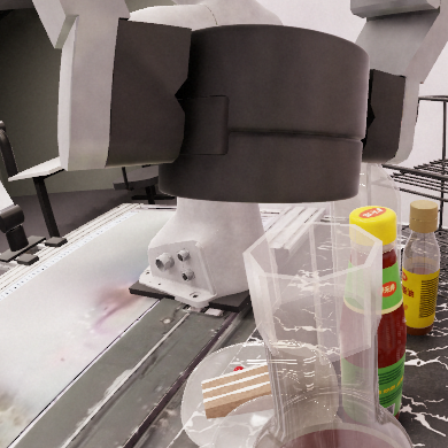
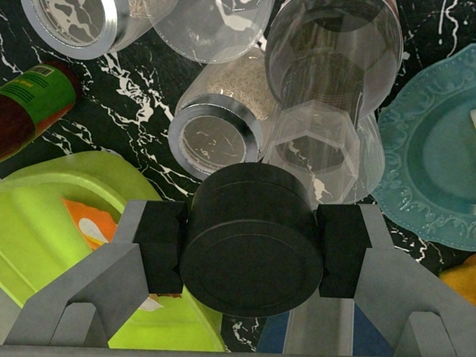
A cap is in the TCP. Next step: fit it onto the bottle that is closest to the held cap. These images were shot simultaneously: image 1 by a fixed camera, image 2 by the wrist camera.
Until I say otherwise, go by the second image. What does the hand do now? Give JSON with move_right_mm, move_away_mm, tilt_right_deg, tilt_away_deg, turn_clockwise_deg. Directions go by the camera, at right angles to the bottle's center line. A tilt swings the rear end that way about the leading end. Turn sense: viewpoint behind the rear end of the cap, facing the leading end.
{"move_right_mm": 12.4, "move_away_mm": -5.2, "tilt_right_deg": -12, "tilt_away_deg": 4, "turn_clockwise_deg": 0}

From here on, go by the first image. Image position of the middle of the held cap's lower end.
(258,188)

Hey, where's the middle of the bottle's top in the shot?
(312,246)

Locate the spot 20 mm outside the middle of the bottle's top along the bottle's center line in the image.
(304,152)

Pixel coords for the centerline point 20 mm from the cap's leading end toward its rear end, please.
(265,69)

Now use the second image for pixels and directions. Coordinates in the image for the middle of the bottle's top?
(307,173)

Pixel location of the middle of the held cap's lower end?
(251,211)

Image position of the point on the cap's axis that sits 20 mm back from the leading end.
(250,264)

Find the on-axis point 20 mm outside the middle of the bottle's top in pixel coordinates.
(297,218)

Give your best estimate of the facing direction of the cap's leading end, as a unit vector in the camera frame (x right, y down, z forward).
[0.04, -0.57, 0.82]

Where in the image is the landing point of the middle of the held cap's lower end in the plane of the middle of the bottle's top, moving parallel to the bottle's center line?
(263,176)

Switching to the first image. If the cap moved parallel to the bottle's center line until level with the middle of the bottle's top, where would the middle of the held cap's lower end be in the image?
(270,275)
